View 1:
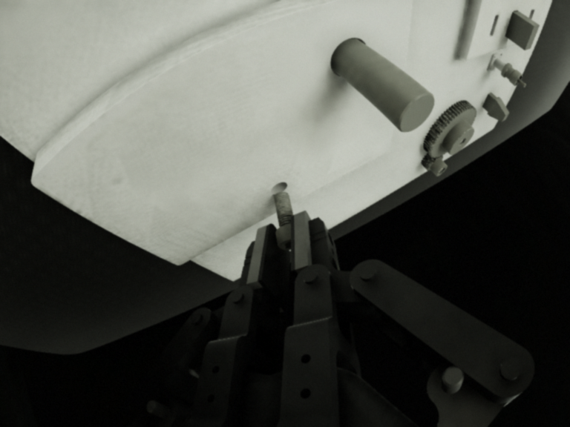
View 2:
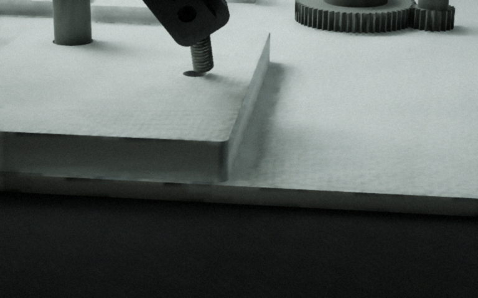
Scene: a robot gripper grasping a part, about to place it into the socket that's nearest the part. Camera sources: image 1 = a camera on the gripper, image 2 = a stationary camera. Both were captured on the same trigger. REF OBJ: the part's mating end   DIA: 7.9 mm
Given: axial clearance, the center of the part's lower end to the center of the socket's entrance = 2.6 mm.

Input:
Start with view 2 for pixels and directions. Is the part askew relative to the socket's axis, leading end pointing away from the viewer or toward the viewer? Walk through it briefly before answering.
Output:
If it were straight, the part would be seen about 75° from end-on
It's seen about 60° from end-on
Its back end leans 75 - 60 = 15° toward the viewer, so its leading end points away from the viewer
Final answer: Away

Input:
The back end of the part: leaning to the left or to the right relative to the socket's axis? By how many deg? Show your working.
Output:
Leading end at [203, 67]
10 mm back along its center line: [200, 44]
If it were straight, that would be at [203, 41]
The difference has a component of 3.0 px to the left
At about 2.7 px/mm, that's 3.0 / 2.7 = 1.1 mm
Its back end leans asin(1.1 / 10) = 6° that way, so its leading end points to the right
Final answer: Left, 6°
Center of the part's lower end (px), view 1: [281, 196]
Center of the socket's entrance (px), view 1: [279, 188]
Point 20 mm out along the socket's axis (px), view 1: [297, 219]
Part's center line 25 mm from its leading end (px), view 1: [290, 239]
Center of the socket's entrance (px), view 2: [195, 73]
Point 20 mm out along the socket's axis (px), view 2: [194, 21]
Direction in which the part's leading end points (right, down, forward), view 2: [0.09, 0.81, 0.57]
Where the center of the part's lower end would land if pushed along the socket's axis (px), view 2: [203, 74]
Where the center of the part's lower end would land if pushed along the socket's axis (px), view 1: [279, 192]

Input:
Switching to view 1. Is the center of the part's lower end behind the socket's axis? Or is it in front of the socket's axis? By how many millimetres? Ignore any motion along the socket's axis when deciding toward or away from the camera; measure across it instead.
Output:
Behind, 3.3 mm

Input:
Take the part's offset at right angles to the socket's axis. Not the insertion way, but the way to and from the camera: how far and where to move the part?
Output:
3.3 mm closer to the camera
